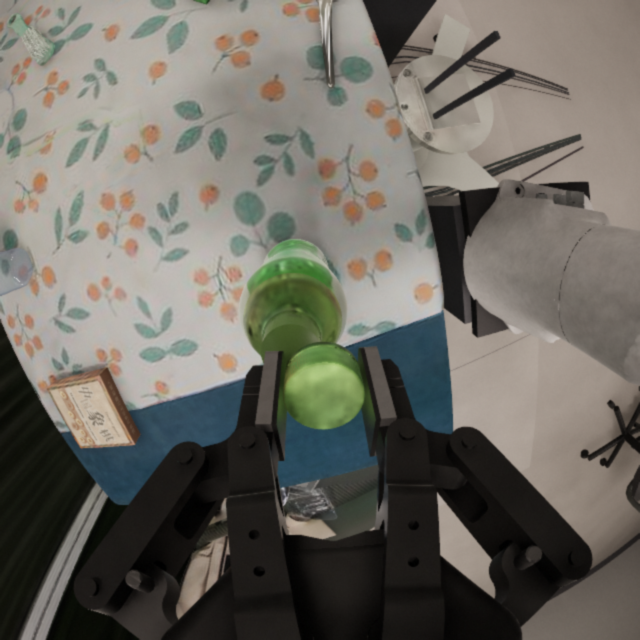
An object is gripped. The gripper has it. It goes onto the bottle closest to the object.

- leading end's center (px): (322, 375)
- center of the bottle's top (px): (290, 353)
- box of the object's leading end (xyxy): [284, 341, 360, 406]
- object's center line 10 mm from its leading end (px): (323, 388)
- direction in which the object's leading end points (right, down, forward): [-0.02, -0.33, 0.94]
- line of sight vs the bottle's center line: 25 degrees
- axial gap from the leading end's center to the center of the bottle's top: 7.5 mm
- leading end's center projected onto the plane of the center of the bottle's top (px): (321, 367)

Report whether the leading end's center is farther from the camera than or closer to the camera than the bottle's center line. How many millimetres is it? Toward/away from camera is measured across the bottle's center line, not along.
7.4 mm farther

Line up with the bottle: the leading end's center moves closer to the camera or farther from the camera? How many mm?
7.4 mm closer

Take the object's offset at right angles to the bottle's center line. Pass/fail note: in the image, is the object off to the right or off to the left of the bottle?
Off to the right

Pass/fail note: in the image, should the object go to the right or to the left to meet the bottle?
To the left
